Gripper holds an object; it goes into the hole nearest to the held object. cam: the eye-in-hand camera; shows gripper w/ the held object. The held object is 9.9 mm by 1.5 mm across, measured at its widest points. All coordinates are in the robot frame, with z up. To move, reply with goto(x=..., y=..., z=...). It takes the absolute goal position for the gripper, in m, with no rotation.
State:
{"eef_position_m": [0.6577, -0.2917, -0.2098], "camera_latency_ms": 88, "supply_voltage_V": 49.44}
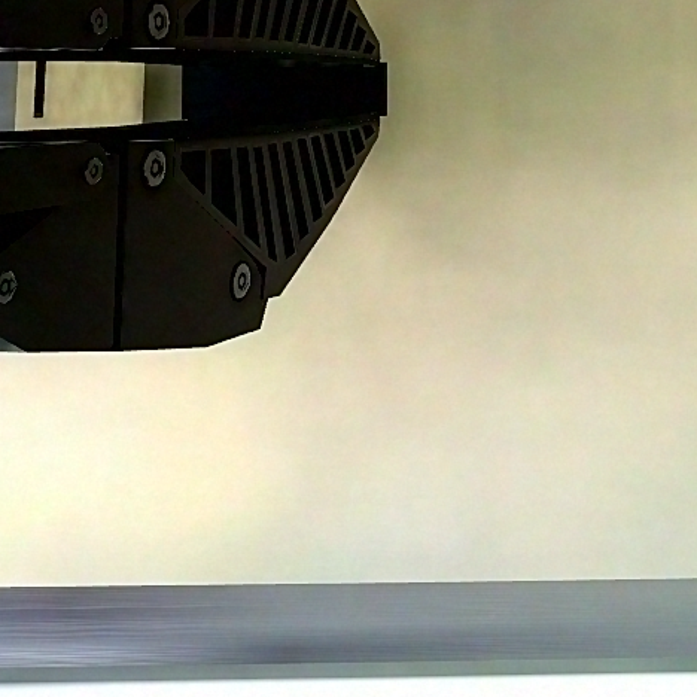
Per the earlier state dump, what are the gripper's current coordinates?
[0.6577, -0.2917, -0.2098]
